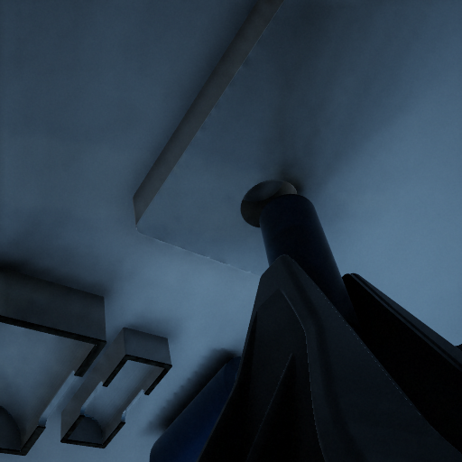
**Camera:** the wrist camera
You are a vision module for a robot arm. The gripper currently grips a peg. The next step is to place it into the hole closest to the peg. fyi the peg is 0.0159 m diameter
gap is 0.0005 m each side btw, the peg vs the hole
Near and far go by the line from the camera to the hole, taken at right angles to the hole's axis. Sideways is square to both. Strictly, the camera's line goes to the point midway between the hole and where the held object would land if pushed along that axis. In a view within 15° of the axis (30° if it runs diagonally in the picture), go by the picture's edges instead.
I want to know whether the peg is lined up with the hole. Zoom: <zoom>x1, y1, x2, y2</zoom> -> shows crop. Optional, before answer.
<zoom>180, 140, 350, 310</zoom>
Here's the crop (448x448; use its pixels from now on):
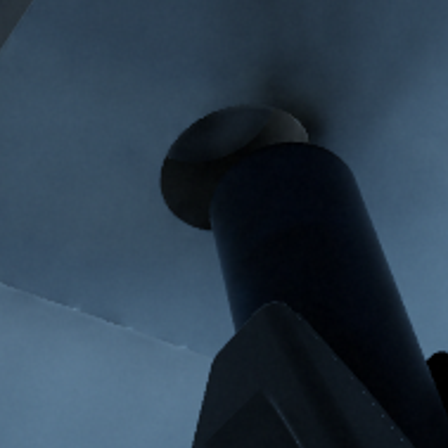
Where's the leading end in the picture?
[283, 204]
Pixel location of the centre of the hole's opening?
[236, 170]
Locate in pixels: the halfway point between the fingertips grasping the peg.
[335, 350]
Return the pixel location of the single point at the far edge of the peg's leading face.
[307, 259]
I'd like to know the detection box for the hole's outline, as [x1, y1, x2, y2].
[161, 105, 311, 231]
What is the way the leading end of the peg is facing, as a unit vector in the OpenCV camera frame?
[-0.08, -0.56, 0.82]
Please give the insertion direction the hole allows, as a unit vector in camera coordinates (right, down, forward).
[-0.21, -0.62, 0.75]
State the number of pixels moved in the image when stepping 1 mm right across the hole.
9.1
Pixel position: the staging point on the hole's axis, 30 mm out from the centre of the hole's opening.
[320, 356]
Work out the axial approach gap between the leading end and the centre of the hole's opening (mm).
8.2 mm
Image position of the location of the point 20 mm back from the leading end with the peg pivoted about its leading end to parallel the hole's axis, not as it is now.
[344, 331]
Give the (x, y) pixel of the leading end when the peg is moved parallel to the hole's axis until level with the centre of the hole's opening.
[262, 159]
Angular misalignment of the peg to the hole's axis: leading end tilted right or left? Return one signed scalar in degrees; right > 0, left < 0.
5.0
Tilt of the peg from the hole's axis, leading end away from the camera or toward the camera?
Away
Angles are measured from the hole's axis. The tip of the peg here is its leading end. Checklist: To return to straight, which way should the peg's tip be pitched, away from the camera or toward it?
The tip should be pitched 7.6° toward the camera.
